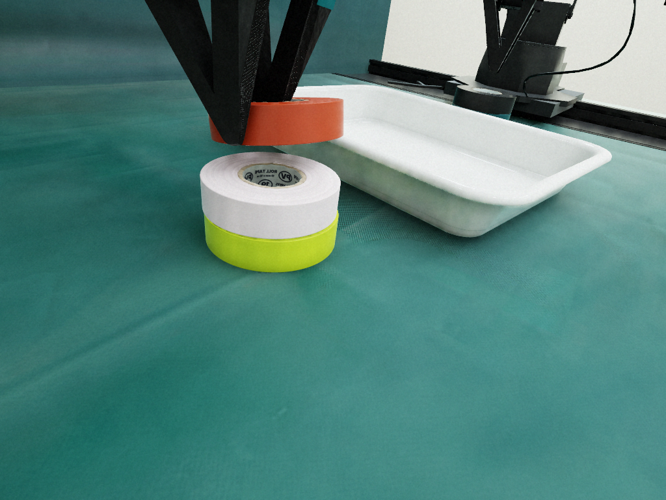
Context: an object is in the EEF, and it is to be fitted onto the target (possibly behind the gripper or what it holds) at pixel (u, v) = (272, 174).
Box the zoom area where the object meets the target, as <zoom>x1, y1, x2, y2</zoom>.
<zoom>130, 0, 420, 290</zoom>
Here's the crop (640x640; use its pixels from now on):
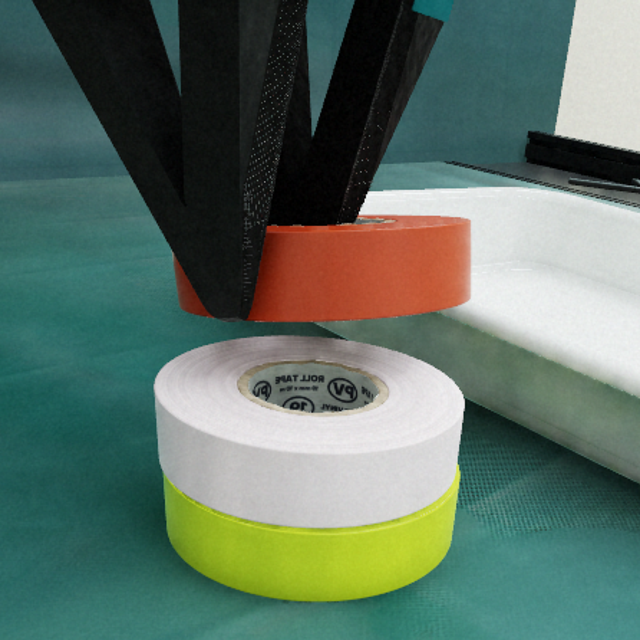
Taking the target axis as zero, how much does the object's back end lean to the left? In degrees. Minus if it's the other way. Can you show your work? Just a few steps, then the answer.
Lower end at (328, 299)
10 mm back along its center line: (325, 259)
If it were straight, that would be at (329, 260)
The difference has a component of 4.4 px to the left
At about 3.95 px/mm, that's 4.4 / 3.95 = 1.1 mm
Its back end leans asin(1.1 / 10) = 6° that way, so its lower end points to the right
=> 6
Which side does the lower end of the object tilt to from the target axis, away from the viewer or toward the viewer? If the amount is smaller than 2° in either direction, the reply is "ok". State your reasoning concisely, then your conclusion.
If it were straight, the object would be seen about 74° from end-on
It's seen about 83° from end-on
Its back end leans 83 - 74 = 9° away from the viewer, so its lower end points toward the viewer
=> toward
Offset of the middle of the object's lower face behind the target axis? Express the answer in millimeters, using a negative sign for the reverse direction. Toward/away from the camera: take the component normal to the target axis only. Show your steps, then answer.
Lower end at (328, 299), target at (313, 385)
Gap along the axis ≈ 15.5 mm
Pushed straight on, it lands at (325, 356)
Its miss has a component of 29.2 px away from the viewer
Scale that way ≈ 1.36 px/mm
Offset = 29.2 / 1.36 = 21.5 mm
=> 21.5
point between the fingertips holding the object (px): (273, 291)
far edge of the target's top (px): (316, 336)
